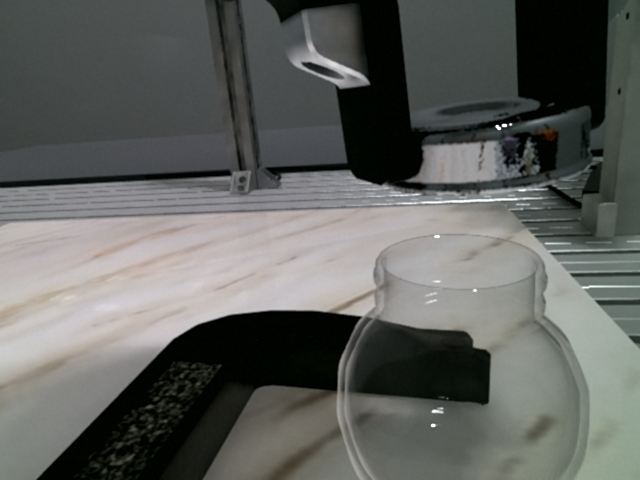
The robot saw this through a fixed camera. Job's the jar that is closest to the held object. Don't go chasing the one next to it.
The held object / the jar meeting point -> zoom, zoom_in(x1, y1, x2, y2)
zoom_in(290, 20, 640, 370)
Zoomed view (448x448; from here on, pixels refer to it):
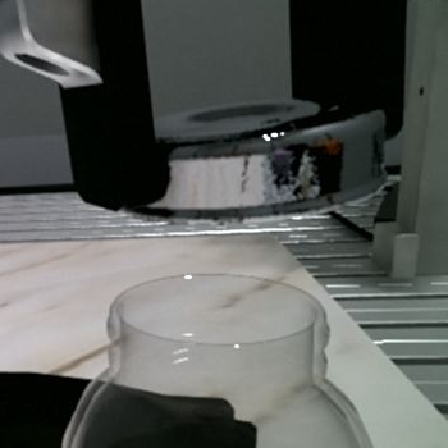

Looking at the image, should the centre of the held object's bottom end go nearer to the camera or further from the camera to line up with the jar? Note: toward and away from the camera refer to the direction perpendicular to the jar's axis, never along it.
Further

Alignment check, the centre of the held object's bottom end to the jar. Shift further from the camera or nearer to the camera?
Further

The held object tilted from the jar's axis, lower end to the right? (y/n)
Yes

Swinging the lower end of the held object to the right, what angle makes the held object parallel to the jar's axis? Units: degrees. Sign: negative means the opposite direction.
-3

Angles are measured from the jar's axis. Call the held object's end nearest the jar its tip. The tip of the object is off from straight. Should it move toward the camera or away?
toward

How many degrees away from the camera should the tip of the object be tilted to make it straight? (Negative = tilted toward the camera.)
-3°
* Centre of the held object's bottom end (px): (238, 188)
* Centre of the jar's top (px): (212, 304)
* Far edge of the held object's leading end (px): (236, 164)
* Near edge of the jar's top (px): (210, 347)
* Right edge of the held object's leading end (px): (384, 177)
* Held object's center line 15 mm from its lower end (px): (236, 114)
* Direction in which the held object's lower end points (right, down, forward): [0.15, 0.93, 0.33]
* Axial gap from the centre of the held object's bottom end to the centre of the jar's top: 27.5 mm
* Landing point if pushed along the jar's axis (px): (235, 314)
